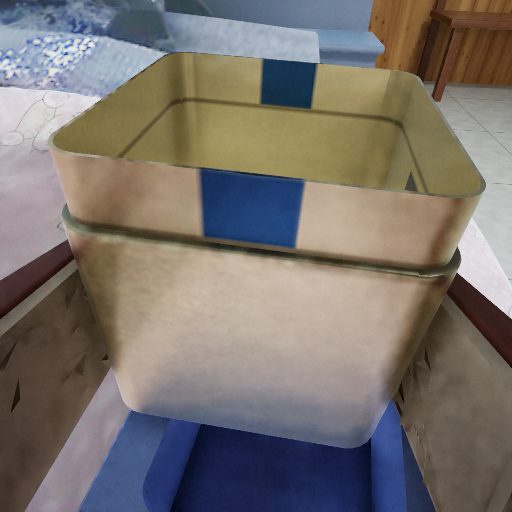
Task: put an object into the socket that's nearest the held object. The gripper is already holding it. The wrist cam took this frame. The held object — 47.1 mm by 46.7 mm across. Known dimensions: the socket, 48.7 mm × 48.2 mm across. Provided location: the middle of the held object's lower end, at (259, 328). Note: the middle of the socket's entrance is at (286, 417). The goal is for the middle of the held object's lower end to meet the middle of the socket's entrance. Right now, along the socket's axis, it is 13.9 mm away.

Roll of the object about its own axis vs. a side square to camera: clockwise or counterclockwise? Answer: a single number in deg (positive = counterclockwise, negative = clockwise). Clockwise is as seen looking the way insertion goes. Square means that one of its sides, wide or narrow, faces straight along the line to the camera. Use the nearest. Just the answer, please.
-5

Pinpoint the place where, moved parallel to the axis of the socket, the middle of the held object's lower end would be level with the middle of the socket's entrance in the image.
(257, 366)

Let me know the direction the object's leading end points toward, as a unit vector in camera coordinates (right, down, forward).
[-0.05, 0.76, 0.64]

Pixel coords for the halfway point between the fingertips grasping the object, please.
(254, 294)

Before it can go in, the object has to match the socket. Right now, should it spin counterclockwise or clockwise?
clockwise

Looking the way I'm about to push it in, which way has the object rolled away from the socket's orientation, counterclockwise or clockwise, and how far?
Counterclockwise, 4°.

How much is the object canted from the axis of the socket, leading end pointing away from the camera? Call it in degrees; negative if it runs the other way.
2

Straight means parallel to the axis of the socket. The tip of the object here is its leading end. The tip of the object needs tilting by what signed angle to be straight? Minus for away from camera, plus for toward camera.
+2°

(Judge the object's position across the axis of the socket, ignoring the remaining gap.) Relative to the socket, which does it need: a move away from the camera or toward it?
toward

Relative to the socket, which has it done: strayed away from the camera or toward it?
away

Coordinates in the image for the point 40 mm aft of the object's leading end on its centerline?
(272, 161)

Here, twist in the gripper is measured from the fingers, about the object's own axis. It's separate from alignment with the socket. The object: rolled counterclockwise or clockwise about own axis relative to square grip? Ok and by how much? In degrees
clockwise, 5°

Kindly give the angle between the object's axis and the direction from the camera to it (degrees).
39°

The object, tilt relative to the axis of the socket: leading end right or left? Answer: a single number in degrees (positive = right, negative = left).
-1
